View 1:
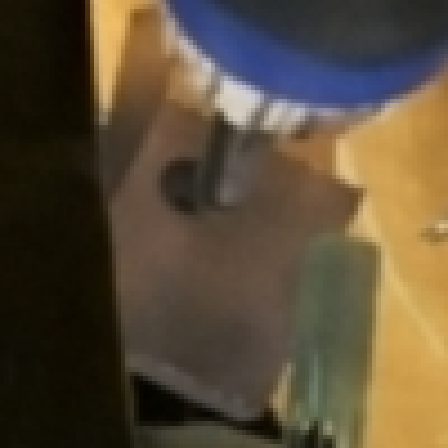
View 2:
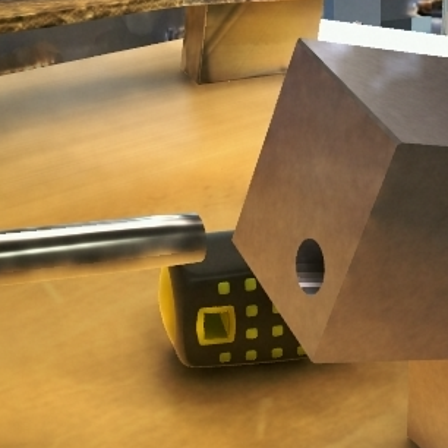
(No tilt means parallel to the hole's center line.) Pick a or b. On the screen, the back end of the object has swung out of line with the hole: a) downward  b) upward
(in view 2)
a
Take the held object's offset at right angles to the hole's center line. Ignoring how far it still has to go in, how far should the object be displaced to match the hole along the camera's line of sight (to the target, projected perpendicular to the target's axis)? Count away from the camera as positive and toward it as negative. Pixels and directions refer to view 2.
-3.3 mm
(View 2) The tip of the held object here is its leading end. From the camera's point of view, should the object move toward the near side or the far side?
Toward the near side.
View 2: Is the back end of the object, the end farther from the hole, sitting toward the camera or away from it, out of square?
Away from it
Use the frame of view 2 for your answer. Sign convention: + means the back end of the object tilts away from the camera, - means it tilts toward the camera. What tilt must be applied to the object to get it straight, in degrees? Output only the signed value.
-4.0
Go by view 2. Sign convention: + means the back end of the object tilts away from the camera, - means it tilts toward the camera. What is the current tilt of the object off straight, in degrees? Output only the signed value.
+4.0
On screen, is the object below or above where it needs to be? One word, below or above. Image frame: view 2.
above
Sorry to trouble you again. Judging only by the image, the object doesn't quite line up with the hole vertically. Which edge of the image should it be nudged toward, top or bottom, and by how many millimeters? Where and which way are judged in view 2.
Bottom, 4.2 mm
